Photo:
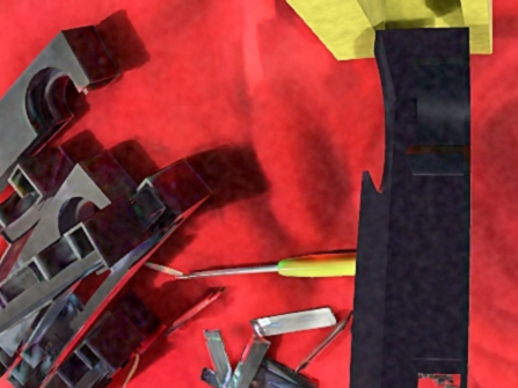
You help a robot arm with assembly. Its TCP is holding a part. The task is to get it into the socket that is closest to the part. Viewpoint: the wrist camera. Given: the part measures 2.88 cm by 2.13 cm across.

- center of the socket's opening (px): (416, 21)
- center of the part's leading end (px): (427, 65)
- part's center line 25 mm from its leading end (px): (424, 142)
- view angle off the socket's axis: 62°
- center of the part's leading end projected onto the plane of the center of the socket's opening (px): (427, 35)

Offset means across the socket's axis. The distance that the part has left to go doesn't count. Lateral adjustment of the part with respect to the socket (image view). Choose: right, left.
Left

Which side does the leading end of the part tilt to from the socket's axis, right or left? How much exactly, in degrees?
1° right

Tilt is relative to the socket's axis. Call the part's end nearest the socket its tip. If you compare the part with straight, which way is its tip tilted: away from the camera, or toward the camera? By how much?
Away from the camera, 18 degrees

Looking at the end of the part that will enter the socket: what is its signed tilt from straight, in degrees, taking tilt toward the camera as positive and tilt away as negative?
-18°

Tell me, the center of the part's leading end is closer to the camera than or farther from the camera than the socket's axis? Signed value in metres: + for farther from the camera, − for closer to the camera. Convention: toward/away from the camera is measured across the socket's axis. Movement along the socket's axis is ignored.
0.0083

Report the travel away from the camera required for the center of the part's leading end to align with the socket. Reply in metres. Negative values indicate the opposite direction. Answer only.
-0.0083

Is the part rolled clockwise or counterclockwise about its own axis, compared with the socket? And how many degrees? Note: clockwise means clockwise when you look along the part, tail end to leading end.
3° clockwise
